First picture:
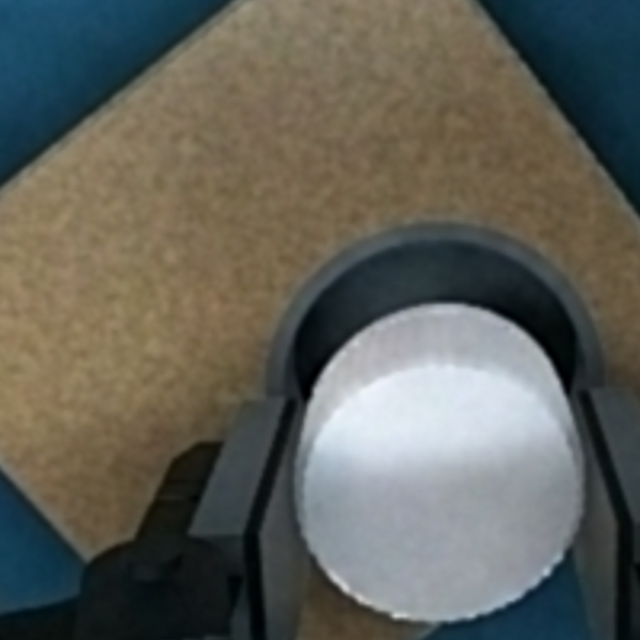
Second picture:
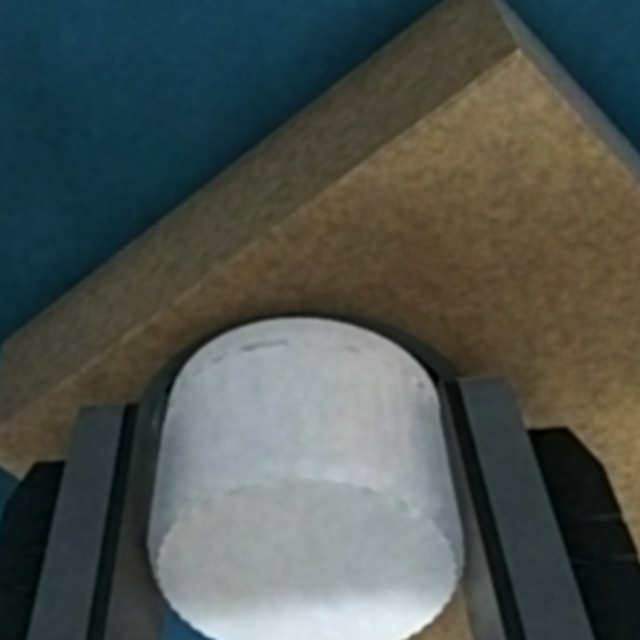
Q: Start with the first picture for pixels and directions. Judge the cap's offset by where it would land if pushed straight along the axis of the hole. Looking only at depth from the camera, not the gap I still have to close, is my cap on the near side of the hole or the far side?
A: It's on the far side.
